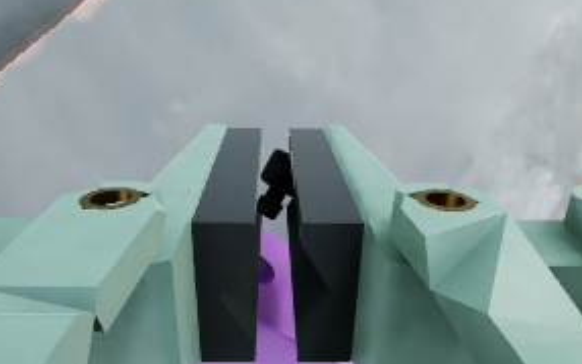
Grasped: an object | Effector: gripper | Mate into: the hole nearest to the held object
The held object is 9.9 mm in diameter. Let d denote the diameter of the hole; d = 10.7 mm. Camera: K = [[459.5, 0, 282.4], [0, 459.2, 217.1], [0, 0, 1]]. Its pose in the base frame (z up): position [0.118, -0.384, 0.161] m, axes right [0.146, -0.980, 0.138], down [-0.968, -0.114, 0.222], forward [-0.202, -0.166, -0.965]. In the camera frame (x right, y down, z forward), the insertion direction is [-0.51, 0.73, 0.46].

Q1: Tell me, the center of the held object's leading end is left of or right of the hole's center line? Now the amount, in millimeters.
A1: left, 5 mm
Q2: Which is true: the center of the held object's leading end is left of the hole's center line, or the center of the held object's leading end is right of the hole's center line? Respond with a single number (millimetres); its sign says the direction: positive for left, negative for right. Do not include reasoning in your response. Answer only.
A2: +5
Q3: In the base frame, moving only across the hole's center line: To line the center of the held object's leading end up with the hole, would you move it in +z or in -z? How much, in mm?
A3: +z, 1 mm
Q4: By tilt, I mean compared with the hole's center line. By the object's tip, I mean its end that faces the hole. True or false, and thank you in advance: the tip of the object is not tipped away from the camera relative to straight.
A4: True
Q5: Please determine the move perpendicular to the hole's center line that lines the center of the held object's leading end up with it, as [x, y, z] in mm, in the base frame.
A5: [-2.0, -4.2, 1.0]
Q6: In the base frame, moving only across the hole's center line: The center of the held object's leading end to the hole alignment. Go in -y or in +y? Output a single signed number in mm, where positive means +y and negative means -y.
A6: -4
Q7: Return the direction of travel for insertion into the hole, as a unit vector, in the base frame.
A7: [-0.87, 0.34, -0.35]
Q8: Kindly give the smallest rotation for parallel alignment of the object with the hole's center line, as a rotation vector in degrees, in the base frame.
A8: [-8, -22, 0]
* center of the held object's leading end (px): (264, 215)
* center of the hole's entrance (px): (254, 266)
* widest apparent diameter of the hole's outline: 46 px
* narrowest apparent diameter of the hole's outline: 26 px
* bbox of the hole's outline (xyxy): [234, 249, 274, 284]
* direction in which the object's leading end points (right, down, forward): [-0.48, 0.87, 0.08]
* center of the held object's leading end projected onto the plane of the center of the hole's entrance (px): (237, 255)
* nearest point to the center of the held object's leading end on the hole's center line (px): (282, 227)
